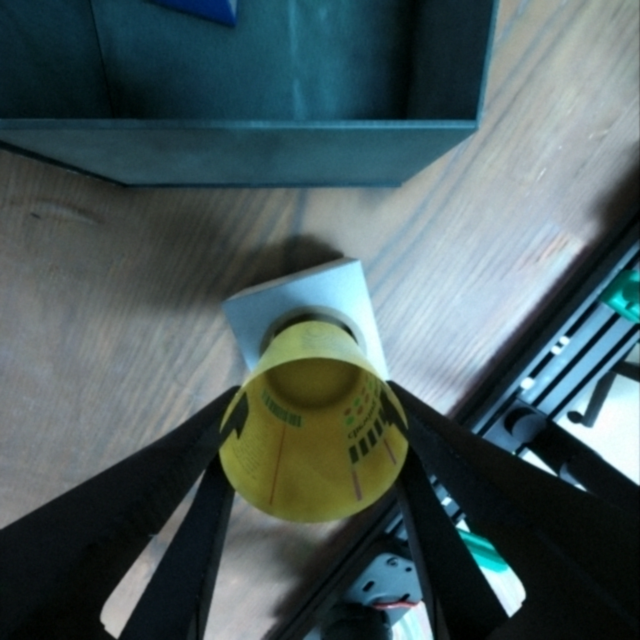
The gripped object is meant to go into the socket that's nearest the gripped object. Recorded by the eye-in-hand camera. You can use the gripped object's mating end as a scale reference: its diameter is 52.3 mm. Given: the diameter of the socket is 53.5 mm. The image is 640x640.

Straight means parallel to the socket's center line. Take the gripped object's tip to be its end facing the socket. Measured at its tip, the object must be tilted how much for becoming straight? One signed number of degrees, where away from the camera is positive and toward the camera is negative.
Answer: -6°
